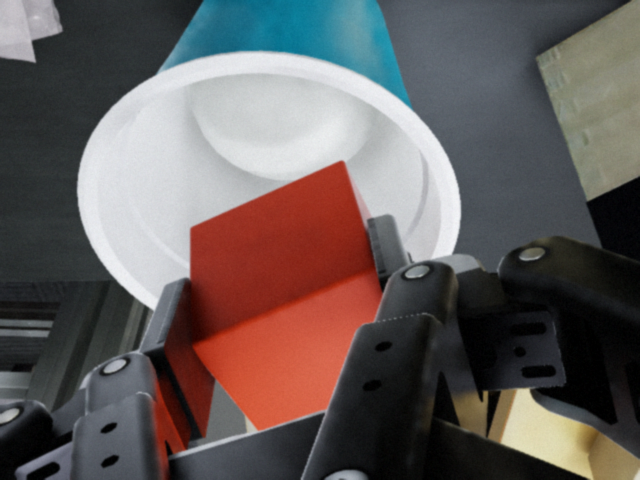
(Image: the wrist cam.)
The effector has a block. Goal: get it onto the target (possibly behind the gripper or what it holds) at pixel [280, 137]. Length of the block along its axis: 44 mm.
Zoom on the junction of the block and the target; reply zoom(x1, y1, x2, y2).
zoom(100, 0, 490, 390)
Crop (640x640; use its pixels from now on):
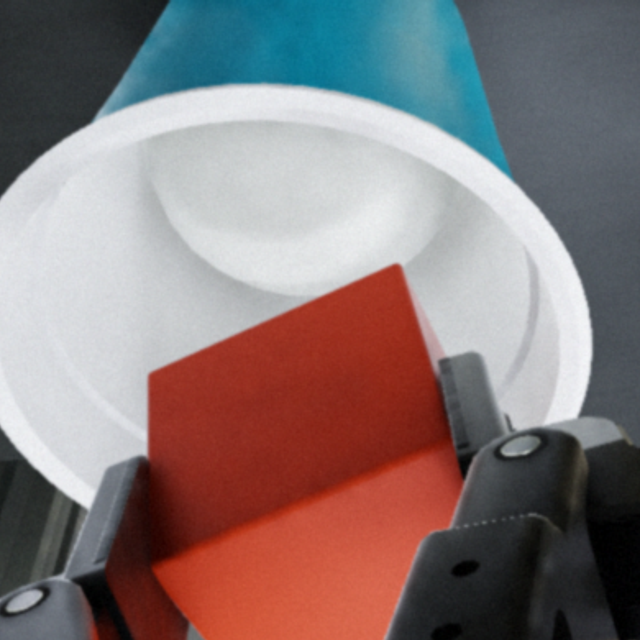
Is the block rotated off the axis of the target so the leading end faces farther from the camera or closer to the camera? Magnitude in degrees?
6 degrees farther
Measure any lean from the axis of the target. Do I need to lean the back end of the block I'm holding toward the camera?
No.
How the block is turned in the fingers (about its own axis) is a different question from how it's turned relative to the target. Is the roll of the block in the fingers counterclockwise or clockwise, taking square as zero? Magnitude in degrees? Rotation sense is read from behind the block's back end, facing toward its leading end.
7 degrees counterclockwise
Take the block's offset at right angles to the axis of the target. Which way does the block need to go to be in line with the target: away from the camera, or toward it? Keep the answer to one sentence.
It needs to go toward the camera.
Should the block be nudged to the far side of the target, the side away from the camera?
No
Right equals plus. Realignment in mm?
-9.0 mm
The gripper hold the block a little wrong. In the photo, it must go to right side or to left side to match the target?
Left side
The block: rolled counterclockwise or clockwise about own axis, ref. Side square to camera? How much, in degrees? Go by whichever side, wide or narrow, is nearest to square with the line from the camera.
16 degrees counterclockwise
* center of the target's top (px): (295, 225)
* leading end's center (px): (327, 413)
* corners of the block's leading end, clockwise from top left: (145, 371), (398, 258), (493, 451), (267, 545)
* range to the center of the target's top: 23.3 cm
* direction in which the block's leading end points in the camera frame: [-0.13, -0.60, 0.79]
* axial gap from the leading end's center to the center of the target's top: 42.9 mm
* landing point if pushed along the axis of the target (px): (339, 260)
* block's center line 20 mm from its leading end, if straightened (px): (321, 502)
